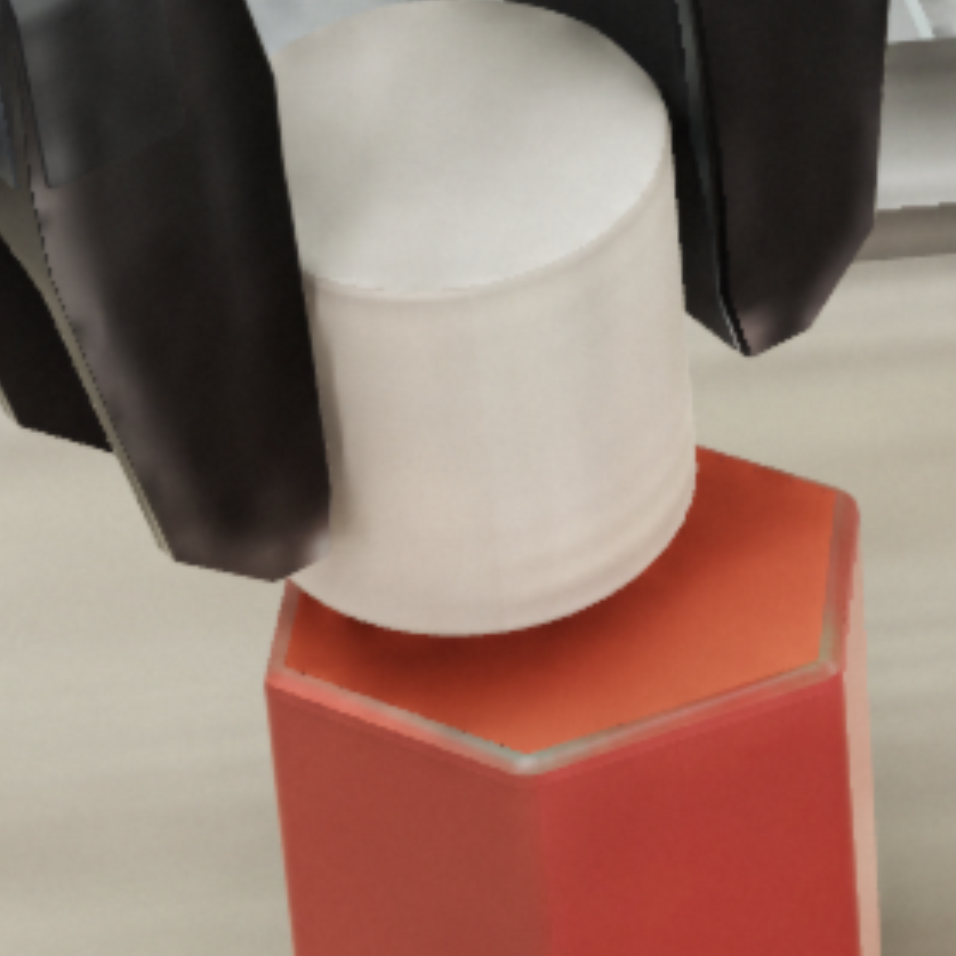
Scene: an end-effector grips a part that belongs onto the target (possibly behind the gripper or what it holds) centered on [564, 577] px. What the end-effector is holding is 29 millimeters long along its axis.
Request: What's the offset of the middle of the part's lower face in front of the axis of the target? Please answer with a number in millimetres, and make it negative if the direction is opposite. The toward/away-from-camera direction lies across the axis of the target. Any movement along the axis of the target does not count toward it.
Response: -3.1
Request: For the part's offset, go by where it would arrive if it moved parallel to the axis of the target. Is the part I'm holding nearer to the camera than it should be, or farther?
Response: It's farther than it should be.
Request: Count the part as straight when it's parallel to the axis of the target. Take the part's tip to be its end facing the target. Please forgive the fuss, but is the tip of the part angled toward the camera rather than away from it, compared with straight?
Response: No
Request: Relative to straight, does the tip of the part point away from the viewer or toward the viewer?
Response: away
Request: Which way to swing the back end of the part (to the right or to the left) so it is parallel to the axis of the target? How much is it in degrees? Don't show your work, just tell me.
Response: 1° right
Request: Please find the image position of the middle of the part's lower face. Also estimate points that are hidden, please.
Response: (473, 487)
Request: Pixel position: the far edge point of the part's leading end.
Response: (461, 342)
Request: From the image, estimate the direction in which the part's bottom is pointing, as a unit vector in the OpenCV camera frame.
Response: [0.12, 0.73, 0.67]
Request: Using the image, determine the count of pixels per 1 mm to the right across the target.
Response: 15.5
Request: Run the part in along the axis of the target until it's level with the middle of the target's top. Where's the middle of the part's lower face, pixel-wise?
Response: (480, 558)
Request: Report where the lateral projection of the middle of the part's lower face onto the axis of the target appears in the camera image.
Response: (558, 505)
